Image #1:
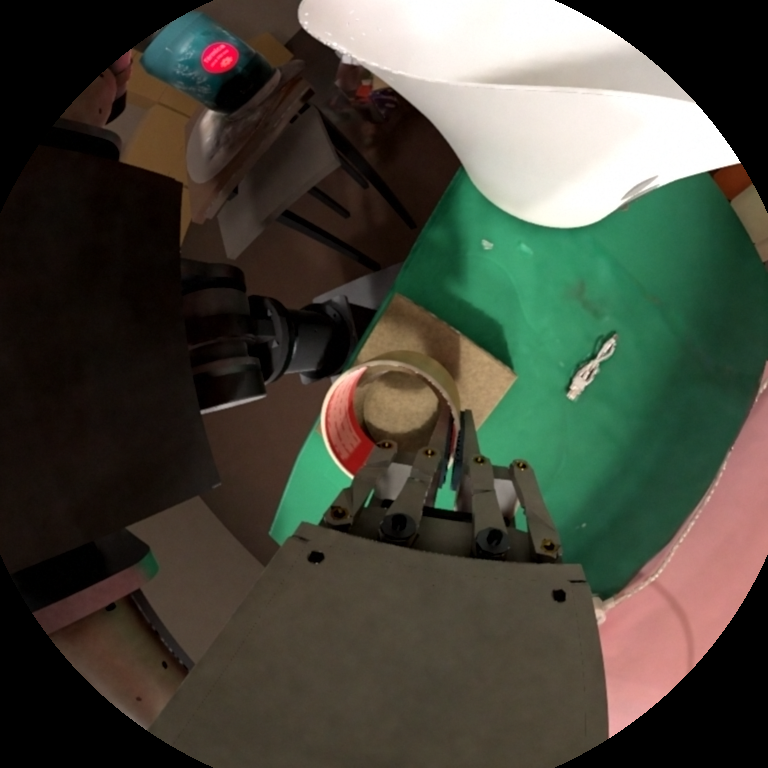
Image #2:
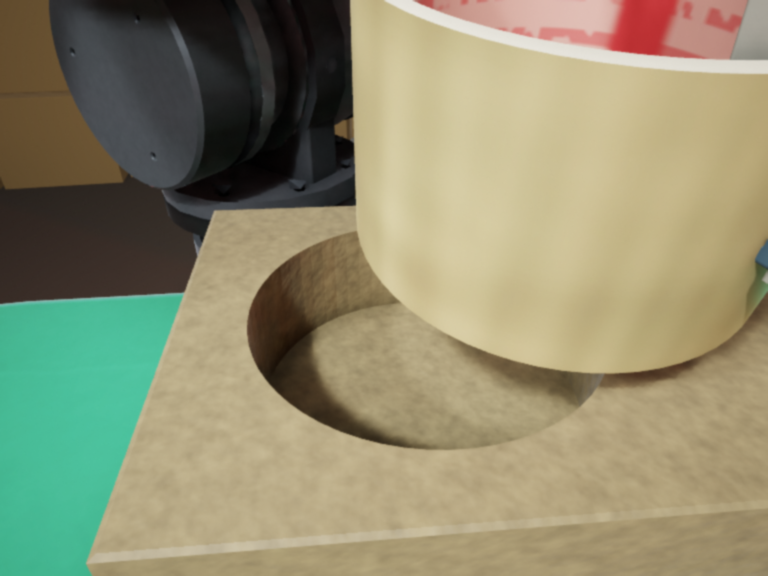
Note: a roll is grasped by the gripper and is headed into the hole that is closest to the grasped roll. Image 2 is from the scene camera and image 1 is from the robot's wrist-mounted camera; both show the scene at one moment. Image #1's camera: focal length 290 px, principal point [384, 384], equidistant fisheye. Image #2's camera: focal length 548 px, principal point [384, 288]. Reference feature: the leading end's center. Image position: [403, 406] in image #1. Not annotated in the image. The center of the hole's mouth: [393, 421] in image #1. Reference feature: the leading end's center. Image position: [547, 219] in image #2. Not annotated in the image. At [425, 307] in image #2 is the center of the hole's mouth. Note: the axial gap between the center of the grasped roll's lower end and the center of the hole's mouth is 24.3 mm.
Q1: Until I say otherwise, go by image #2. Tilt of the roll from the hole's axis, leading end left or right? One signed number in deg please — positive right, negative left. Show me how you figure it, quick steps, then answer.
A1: Leading end at [547, 219]
30 mm back along its center line: [586, 81]
If it were straight, that would be at [577, 71]
The difference has a component of 7.3 px right
At about 5.88 px/mm, that's 7.3 / 5.88 = 1.2 mm
Its tail end leans asin(1.2 / 30) = 2° that way, so its leading end points left
=> -2

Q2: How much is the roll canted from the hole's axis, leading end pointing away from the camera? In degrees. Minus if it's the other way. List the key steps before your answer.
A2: If it were straight, the roll would be seen about 64° from end-on
It's seen about 55° from end-on
Its tail end leans 64 - 55 = 9° closer to the camera, so its leading end points farther from the camera
=> 9
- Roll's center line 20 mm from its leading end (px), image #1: [397, 415]
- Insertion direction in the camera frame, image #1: [0.38, -0.12, 0.92]
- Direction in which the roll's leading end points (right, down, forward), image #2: [-0.01, 0.72, 0.70]
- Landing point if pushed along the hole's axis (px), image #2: [529, 311]
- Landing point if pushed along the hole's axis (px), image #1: [413, 401]
